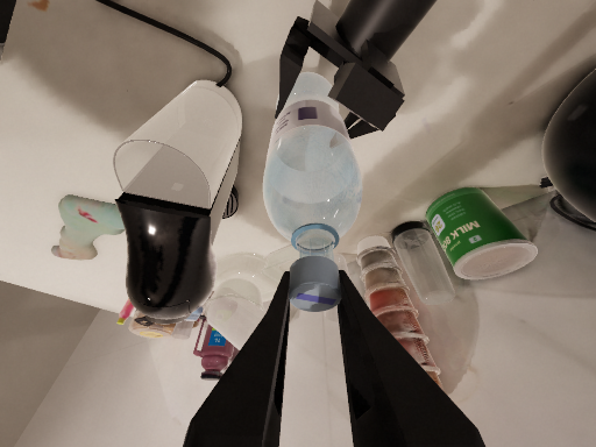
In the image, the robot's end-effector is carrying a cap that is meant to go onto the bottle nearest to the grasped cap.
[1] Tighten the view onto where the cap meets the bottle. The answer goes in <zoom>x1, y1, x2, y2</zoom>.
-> <zoom>250, 200, 370, 320</zoom>
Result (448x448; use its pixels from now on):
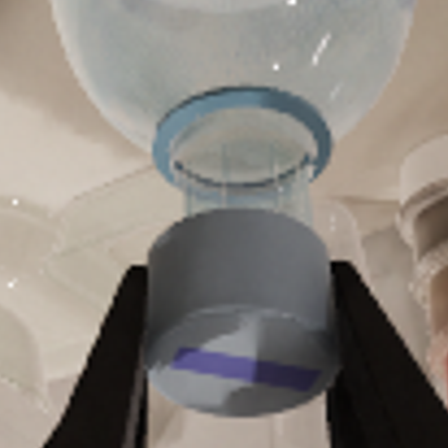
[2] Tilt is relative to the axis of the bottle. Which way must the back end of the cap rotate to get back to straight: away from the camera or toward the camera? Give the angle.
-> Away from the camera, 8°
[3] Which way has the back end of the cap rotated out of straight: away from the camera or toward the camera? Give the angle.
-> Toward the camera, 8°
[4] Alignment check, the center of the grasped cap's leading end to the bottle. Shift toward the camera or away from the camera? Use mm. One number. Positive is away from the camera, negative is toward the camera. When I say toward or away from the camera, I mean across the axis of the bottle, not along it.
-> 5.6
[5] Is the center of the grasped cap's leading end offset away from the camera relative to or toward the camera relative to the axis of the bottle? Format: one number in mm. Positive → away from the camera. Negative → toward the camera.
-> -5.6
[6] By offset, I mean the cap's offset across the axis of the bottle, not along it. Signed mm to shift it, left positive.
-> -1.8 mm
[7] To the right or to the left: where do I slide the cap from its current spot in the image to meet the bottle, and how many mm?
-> To the right, 1.8 mm
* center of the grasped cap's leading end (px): (237, 269)
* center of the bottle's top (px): (247, 241)
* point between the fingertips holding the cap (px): (236, 286)
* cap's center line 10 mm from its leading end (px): (239, 325)
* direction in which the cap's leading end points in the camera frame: [0.02, -0.64, 0.77]
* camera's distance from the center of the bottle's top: 13.7 cm
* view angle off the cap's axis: 52°
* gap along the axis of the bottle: 8.4 mm
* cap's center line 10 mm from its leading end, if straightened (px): (240, 329)
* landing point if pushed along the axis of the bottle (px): (235, 223)
